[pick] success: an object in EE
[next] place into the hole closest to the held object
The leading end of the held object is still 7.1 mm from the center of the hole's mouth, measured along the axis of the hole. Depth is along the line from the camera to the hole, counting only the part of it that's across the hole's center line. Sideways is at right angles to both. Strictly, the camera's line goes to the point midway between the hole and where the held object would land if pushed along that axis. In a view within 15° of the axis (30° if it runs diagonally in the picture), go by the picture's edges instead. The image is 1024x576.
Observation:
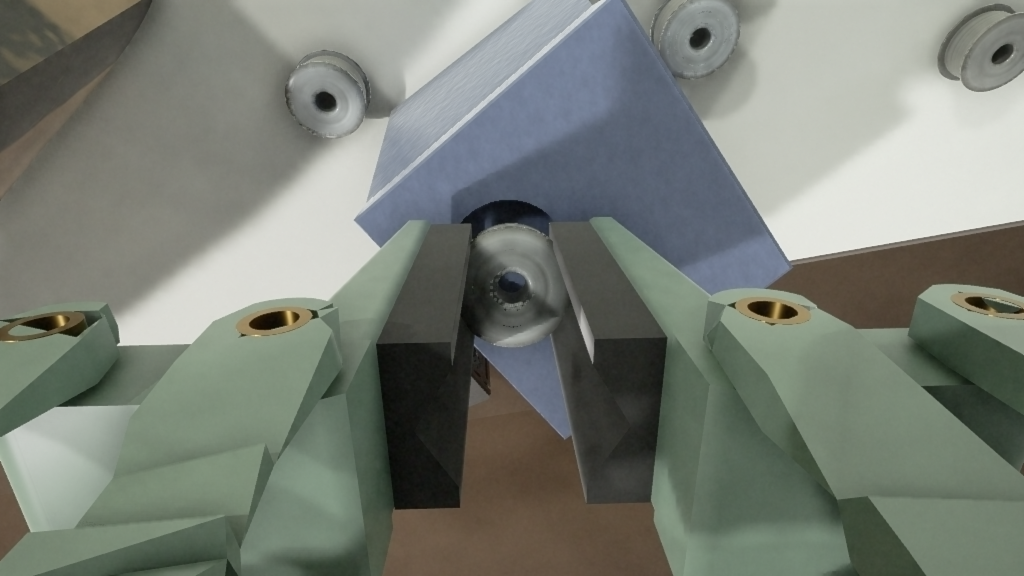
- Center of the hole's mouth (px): (507, 259)
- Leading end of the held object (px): (511, 278)
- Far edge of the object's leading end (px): (530, 328)
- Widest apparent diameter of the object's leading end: 110 px
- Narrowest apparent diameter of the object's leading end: 108 px
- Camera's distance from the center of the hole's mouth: 11.3 cm
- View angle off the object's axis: 9°
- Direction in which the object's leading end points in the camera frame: [-0.02, -0.17, 0.98]
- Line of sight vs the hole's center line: 18°
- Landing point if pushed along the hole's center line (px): (507, 267)
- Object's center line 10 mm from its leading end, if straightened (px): (517, 295)

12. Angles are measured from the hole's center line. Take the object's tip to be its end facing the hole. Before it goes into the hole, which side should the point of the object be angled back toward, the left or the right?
It should be angled back toward the left.

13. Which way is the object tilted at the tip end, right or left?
Right

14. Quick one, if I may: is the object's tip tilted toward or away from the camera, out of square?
Away

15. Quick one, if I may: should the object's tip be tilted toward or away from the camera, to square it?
Toward

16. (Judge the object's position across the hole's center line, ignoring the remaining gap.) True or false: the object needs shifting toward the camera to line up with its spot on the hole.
True

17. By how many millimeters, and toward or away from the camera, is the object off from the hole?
1.8 mm away from the camera.

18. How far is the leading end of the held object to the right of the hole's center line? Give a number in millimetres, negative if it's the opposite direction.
-0.7

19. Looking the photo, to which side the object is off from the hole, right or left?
Left
